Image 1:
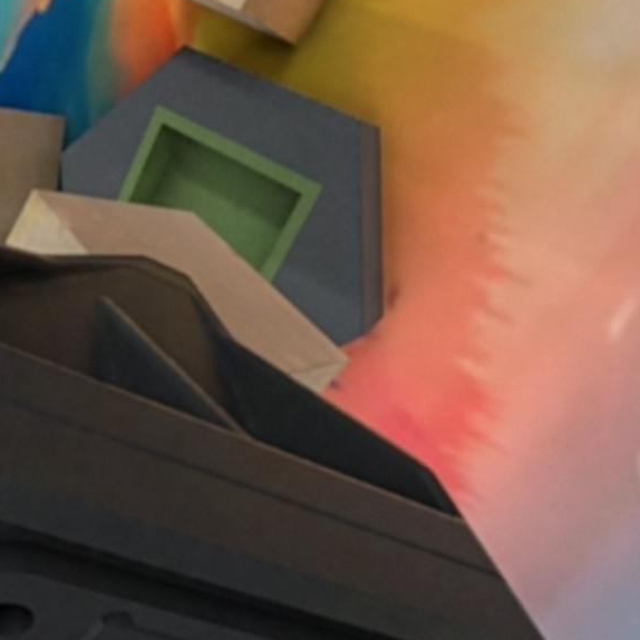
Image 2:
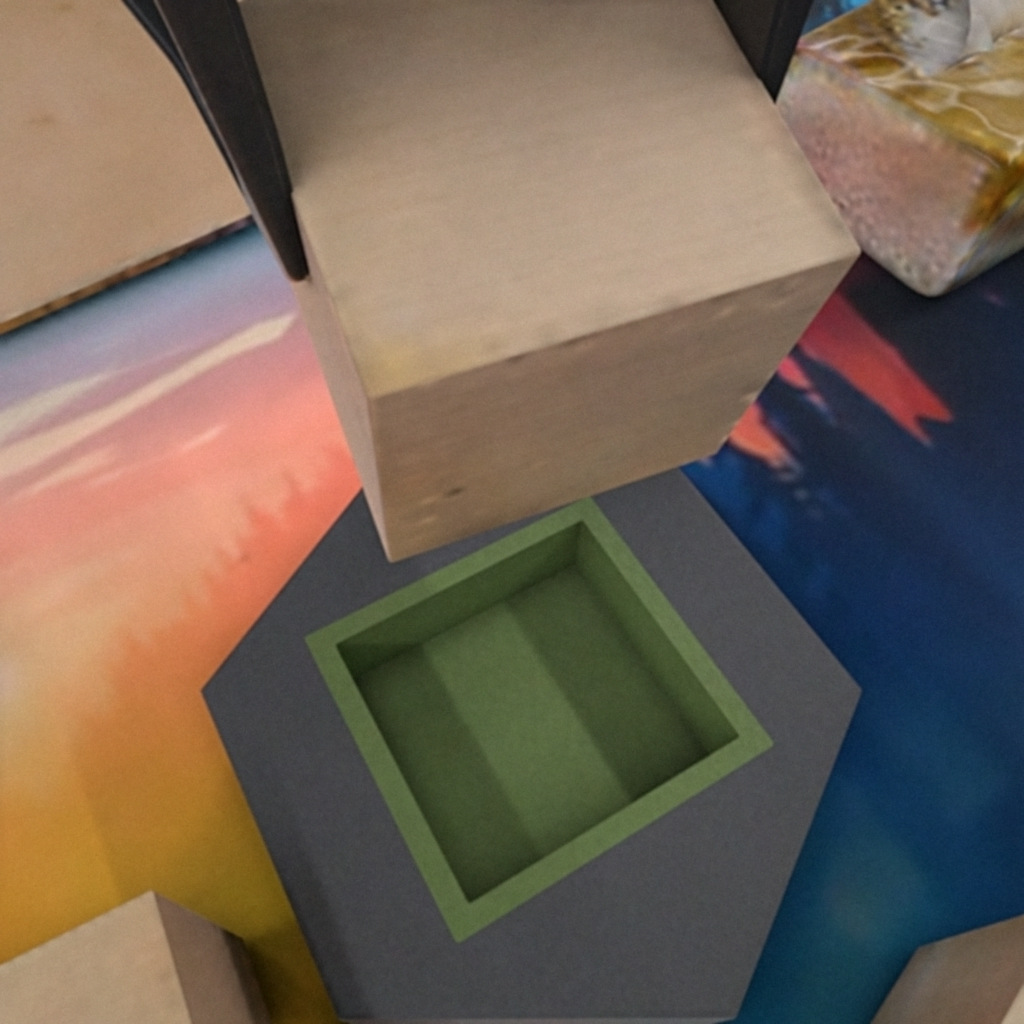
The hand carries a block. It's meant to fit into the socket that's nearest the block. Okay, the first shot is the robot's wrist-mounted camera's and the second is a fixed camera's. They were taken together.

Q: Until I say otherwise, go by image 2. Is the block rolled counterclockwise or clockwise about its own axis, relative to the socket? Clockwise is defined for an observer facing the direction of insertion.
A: Clockwise
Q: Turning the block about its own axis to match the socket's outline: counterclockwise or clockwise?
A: Counterclockwise
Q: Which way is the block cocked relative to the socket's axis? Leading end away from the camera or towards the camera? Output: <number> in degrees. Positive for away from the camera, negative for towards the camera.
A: +11.3
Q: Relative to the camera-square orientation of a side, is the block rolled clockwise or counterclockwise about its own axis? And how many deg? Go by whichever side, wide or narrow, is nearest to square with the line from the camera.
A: 28.2 degrees counterclockwise
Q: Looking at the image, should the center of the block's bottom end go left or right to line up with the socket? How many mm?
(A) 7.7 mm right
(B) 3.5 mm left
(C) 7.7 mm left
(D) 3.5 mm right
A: A
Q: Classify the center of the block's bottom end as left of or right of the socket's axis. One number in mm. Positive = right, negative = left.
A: -7.7
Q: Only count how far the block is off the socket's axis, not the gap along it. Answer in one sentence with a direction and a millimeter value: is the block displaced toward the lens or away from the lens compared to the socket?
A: It is displaced 41.0 mm away from the lens.
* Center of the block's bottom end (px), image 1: [200, 361]
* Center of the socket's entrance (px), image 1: [190, 232]
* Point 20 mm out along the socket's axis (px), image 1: [164, 236]
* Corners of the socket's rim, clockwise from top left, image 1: [162, 122], [302, 193], [220, 346], [101, 264]
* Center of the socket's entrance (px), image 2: [532, 689]
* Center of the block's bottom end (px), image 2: [500, 366]
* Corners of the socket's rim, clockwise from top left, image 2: [334, 644], [582, 519], [740, 736], [468, 904]
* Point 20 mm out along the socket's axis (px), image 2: [535, 650]
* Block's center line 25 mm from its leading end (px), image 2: [511, 284]
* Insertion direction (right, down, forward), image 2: [-0.01, 0.53, 0.85]
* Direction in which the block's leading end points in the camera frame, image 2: [-0.09, 0.35, 0.93]
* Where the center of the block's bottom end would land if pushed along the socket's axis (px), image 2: [500, 516]
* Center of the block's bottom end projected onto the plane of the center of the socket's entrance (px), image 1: [264, 325]
